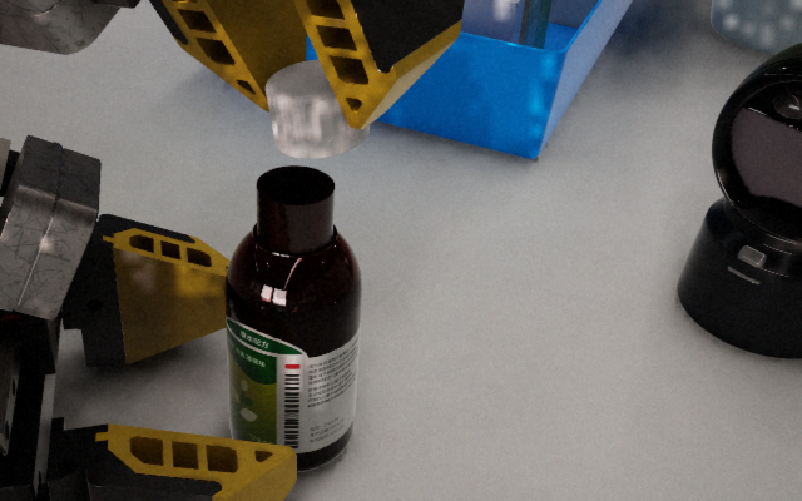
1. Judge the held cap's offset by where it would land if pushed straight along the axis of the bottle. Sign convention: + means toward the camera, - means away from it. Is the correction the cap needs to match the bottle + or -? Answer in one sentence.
The correction is -.
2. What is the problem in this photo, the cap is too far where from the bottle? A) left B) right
B
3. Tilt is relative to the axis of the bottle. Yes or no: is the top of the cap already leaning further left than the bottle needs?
yes
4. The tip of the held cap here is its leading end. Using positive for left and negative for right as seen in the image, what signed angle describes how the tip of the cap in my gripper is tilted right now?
-11°
